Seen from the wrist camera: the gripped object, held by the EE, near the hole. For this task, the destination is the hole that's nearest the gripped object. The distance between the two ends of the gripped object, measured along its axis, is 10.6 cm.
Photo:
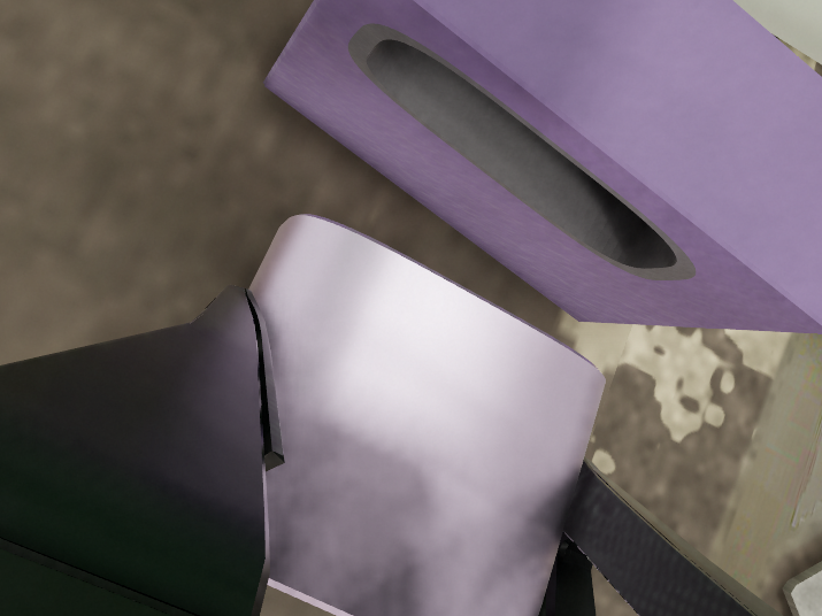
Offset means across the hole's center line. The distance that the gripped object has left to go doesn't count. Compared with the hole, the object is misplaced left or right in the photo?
Right
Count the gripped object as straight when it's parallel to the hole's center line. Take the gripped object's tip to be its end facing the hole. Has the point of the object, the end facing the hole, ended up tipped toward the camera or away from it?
Away from it
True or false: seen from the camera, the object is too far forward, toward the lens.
False
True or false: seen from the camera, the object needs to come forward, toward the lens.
True
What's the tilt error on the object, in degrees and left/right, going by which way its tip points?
10° left
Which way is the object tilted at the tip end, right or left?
Left
